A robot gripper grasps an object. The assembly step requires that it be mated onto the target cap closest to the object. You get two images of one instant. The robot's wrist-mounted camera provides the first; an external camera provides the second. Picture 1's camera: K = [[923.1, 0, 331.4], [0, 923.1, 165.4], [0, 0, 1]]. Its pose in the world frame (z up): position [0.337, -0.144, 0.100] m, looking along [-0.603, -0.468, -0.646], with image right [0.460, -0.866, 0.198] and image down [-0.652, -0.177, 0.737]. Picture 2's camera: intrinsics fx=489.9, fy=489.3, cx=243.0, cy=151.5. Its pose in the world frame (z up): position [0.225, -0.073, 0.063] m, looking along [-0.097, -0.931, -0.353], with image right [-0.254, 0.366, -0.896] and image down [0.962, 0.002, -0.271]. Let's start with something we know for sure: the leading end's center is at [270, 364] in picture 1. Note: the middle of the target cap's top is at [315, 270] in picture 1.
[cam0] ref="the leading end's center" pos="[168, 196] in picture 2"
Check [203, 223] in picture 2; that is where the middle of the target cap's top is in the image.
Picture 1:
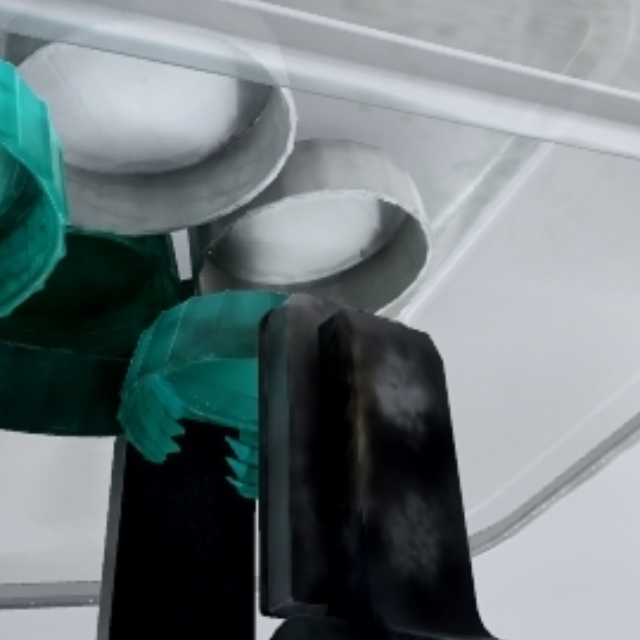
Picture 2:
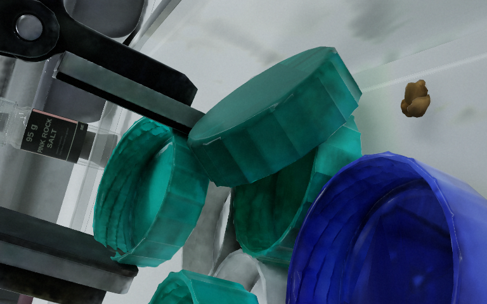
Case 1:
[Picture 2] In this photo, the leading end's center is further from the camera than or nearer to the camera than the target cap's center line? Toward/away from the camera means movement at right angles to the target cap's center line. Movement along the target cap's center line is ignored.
Nearer
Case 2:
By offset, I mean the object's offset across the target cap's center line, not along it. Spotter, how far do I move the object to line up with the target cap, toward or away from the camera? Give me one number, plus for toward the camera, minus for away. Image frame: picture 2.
-8.4 mm
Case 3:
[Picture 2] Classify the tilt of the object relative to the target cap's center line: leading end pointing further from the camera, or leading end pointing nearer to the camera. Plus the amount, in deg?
Further, 15.9°
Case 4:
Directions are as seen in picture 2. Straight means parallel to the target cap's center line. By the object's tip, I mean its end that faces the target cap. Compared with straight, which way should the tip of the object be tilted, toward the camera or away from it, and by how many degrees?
Toward the camera, 15.9°
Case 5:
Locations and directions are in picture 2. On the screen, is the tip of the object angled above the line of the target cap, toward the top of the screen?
No
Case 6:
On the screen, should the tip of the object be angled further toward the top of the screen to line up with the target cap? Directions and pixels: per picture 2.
Yes
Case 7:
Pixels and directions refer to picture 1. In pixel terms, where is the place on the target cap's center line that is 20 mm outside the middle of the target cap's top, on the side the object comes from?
[340, 380]
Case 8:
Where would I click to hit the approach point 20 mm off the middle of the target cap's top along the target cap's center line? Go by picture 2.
[139, 208]
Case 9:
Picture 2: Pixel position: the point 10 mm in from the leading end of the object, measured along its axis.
[136, 186]
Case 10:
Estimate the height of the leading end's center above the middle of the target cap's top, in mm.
14.9 mm
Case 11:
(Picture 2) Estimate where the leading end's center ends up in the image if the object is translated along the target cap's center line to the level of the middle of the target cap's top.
[217, 208]
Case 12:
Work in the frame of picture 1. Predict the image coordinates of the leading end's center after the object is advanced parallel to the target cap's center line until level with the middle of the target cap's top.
[255, 284]
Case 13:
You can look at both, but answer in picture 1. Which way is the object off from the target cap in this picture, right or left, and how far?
Left, 9.8 mm
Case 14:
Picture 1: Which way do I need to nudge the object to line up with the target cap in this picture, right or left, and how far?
Right, 9.8 mm
